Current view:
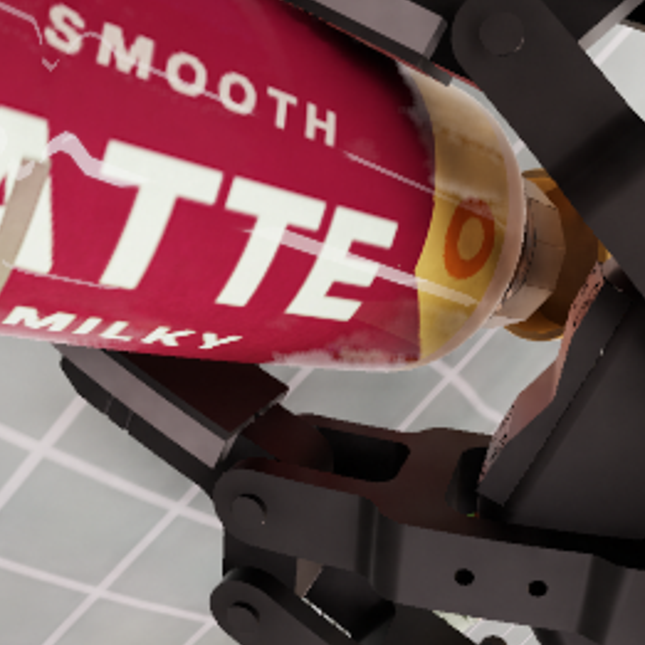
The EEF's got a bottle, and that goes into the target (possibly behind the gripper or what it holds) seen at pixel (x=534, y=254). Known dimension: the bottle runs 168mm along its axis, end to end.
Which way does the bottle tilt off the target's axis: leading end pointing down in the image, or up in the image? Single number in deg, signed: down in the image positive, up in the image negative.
8
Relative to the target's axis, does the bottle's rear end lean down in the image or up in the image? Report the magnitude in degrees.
Up, 8 degrees
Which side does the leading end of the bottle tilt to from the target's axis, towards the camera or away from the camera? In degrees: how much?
Away, 11 degrees
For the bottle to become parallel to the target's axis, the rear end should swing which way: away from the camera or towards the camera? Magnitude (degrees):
Away, 11 degrees
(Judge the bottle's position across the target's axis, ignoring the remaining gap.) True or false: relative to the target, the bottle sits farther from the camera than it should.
True
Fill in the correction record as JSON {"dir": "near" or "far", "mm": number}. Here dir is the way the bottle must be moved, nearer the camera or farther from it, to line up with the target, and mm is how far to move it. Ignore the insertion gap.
{"dir": "near", "mm": 3}
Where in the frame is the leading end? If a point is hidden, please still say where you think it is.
(496, 251)
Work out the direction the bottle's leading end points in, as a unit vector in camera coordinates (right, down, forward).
[0.56, 0.20, 0.80]
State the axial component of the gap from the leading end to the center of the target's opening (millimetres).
10 mm
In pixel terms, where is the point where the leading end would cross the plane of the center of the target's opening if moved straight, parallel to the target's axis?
(525, 251)
